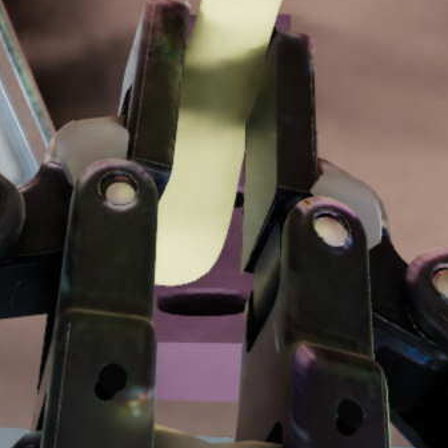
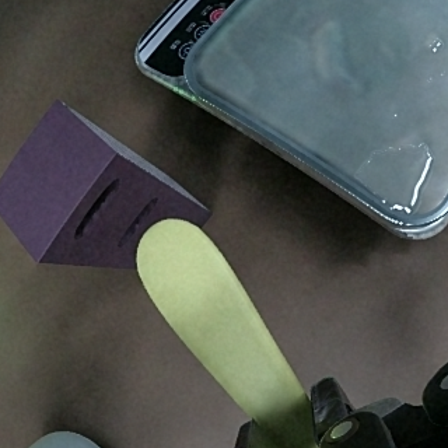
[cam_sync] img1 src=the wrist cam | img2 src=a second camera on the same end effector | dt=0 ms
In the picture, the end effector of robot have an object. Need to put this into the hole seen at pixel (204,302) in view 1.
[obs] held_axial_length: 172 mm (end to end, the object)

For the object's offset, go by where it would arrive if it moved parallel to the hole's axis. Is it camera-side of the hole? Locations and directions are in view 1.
Yes.
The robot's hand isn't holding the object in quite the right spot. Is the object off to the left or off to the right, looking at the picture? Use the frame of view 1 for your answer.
It's off to the left.
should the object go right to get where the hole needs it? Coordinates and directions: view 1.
yes
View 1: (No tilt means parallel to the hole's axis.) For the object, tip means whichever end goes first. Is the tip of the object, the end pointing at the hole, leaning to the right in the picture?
No
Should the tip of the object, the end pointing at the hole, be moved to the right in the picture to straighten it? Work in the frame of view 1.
Yes
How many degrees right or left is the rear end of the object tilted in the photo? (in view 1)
16° right.
